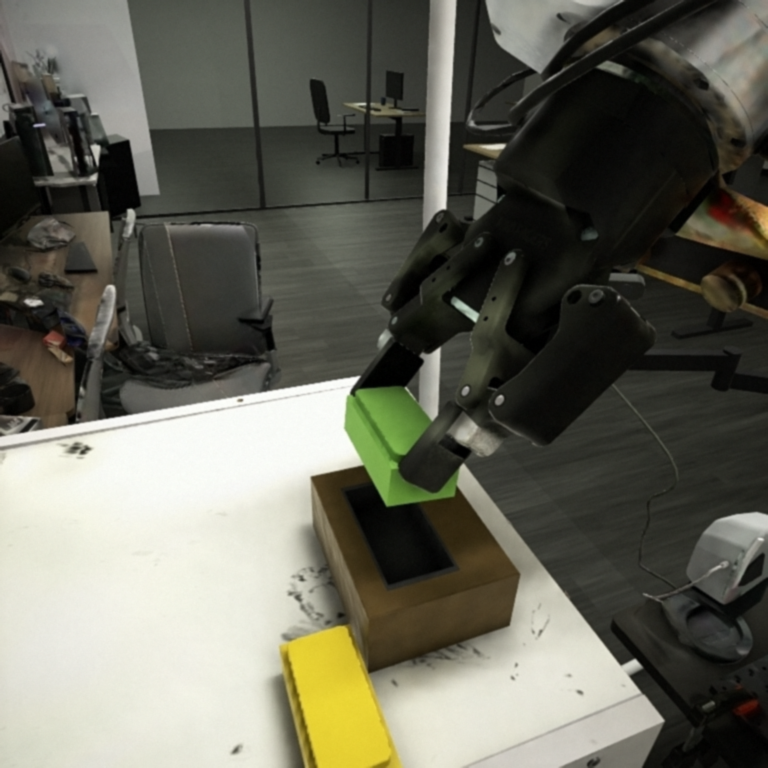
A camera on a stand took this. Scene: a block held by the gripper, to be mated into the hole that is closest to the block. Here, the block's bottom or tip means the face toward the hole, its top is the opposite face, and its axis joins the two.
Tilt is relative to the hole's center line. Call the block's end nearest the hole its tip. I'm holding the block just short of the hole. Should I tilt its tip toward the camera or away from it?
Away from the camera.

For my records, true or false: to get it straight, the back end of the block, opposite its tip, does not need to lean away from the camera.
True

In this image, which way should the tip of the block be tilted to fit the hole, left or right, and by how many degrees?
Right, 4 degrees

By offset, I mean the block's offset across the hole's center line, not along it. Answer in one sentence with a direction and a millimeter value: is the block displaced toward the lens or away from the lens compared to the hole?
It is displaced 8.4 mm away from the lens.

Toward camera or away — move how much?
8.4 mm toward the camera.

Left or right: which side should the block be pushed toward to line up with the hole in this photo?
right

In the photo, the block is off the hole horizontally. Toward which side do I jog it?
The right side
